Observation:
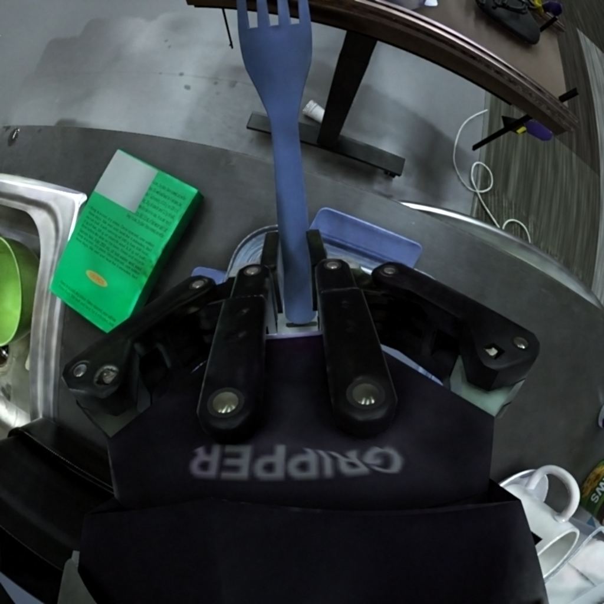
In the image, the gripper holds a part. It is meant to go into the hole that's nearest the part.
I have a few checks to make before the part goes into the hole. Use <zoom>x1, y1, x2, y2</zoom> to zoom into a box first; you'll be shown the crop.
<zoom>240, 240, 350, 350</zoom>
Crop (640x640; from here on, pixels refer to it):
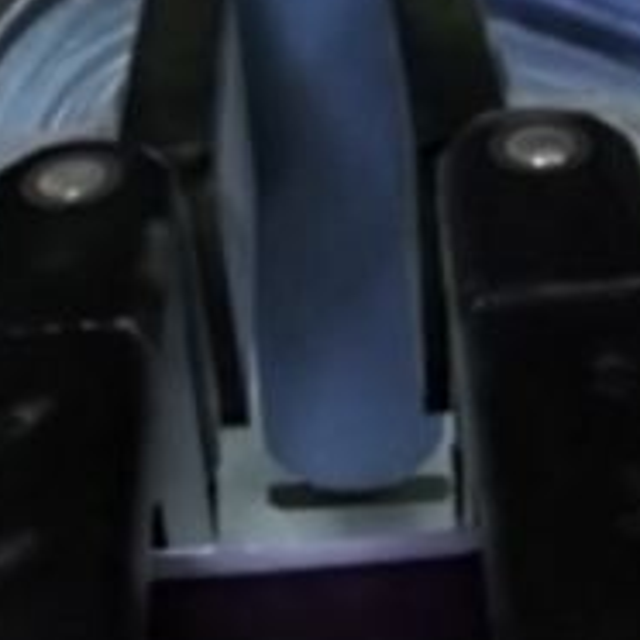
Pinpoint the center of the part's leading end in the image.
(359, 483)
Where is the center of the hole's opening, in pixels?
(359, 492)
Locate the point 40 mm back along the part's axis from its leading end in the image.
(324, 130)
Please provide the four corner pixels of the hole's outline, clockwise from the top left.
(267, 483), (448, 472), (453, 501), (268, 511)
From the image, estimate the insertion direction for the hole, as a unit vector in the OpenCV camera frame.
[0.02, 0.78, 0.63]
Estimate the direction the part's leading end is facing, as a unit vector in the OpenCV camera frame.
[0.07, 0.78, 0.62]
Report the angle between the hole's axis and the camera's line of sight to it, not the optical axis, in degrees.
47°
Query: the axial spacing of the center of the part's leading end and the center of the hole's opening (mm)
2.6 mm
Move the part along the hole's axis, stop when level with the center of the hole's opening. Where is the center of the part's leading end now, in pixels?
(359, 503)
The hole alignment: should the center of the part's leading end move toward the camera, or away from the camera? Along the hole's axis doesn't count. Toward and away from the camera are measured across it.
Away
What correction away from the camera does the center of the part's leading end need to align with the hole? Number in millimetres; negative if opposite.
+1.6
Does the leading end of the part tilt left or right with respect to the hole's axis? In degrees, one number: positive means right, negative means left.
+3
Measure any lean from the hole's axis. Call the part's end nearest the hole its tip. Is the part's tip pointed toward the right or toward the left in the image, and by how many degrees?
Toward the right, 3°
